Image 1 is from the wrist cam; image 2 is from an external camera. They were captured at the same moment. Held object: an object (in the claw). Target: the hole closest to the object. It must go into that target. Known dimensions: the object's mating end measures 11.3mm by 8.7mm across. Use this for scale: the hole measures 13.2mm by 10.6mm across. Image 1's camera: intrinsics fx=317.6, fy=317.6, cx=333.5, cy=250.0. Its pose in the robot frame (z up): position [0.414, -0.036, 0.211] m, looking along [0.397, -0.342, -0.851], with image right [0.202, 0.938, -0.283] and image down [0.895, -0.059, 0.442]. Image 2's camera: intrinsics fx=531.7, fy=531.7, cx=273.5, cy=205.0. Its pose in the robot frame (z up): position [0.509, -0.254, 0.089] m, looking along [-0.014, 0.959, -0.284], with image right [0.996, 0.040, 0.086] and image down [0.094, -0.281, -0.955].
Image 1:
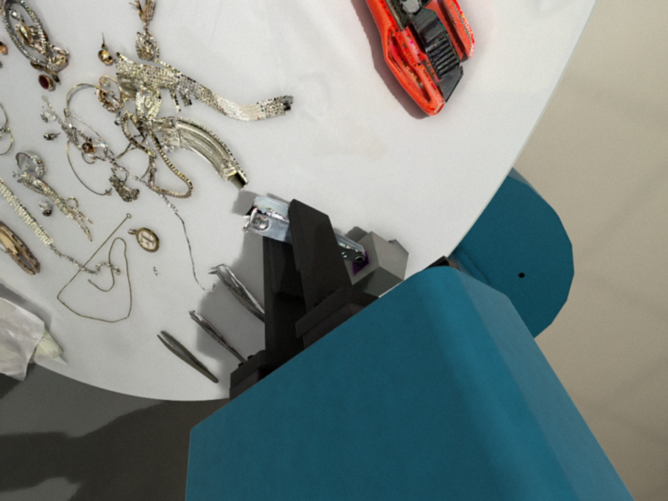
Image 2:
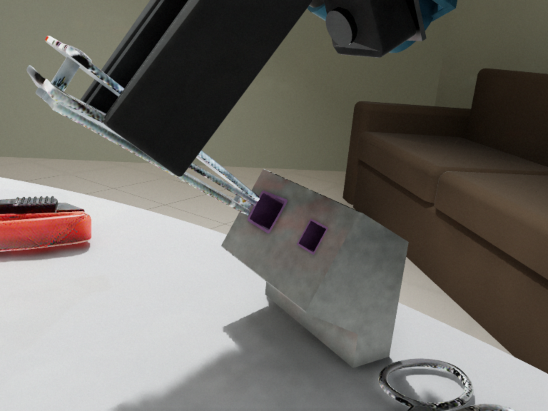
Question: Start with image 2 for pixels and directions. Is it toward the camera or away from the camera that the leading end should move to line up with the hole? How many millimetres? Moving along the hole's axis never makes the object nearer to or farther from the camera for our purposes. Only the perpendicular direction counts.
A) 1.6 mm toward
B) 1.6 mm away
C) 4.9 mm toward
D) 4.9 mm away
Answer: C
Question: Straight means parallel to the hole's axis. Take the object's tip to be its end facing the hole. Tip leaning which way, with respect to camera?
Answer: Away from the camera.
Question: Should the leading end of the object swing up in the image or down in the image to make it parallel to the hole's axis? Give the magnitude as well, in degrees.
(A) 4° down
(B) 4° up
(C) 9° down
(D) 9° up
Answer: B
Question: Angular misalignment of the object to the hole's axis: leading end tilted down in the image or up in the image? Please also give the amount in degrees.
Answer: down, 4°
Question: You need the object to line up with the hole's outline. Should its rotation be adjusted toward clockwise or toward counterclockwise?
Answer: It should be adjusted toward counterclockwise.
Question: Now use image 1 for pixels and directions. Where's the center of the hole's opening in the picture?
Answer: x=360, y=263
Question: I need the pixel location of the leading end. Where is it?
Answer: x=363, y=256
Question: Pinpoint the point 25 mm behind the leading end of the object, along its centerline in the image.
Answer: x=331, y=243
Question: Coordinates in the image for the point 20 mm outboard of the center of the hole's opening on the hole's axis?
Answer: x=337, y=250
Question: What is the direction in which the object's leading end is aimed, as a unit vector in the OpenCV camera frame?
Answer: [0.78, 0.32, 0.54]
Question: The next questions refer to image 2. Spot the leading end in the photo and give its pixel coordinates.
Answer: x=252, y=204
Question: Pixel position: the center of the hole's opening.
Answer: x=266, y=210
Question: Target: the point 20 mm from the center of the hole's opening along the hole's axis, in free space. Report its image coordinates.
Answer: x=219, y=184
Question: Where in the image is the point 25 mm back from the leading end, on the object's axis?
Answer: x=197, y=168
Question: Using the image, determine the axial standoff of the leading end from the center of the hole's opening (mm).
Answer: 2.5 mm
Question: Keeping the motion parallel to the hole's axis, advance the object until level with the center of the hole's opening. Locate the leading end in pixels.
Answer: x=257, y=207
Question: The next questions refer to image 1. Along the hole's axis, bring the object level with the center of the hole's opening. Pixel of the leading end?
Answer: x=365, y=258
